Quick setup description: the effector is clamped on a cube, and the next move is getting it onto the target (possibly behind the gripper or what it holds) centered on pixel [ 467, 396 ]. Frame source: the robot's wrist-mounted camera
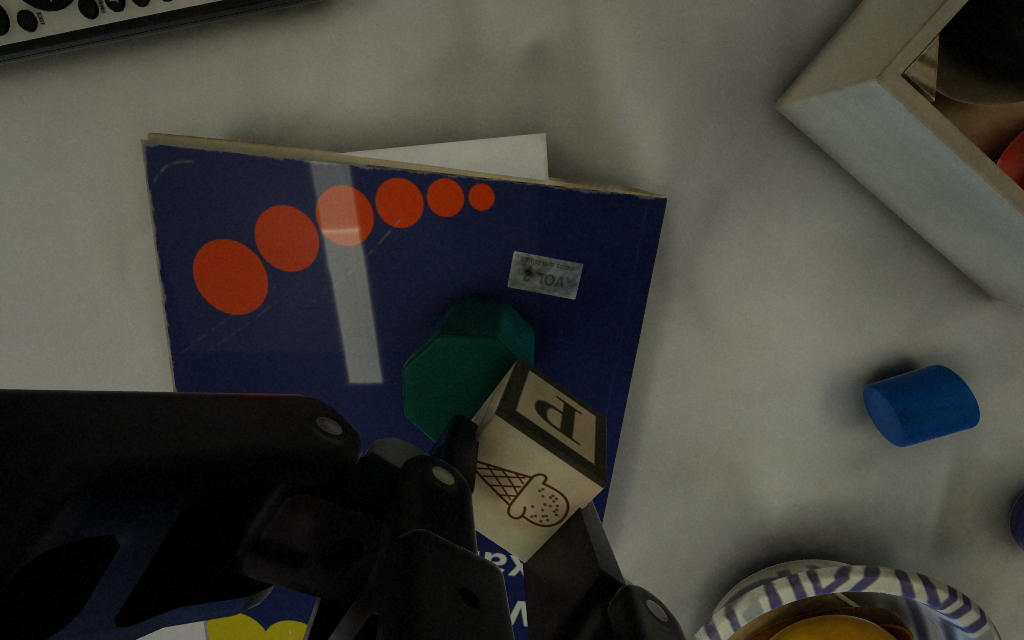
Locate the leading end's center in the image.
(531, 425)
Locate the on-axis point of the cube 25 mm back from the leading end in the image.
(516, 482)
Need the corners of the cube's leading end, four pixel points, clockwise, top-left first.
(519, 356), (607, 417), (541, 488), (460, 433)
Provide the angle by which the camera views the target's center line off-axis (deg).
28°
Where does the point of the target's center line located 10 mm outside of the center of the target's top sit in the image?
(461, 413)
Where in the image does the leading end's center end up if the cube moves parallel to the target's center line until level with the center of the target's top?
(531, 412)
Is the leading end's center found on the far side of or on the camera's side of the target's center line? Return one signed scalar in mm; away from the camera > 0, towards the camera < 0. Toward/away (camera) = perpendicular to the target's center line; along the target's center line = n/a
1.2
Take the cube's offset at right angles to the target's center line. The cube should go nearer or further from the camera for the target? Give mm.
Nearer, 1.2 mm.
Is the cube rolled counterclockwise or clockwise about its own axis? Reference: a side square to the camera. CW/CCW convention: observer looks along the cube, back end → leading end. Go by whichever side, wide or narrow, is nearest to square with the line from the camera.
clockwise
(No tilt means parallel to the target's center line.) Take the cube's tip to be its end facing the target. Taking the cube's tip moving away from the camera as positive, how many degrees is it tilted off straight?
-3°
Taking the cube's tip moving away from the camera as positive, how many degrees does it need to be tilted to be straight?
3°
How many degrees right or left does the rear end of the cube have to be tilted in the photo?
6° right.
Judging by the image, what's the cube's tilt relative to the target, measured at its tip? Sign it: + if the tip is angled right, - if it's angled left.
6°
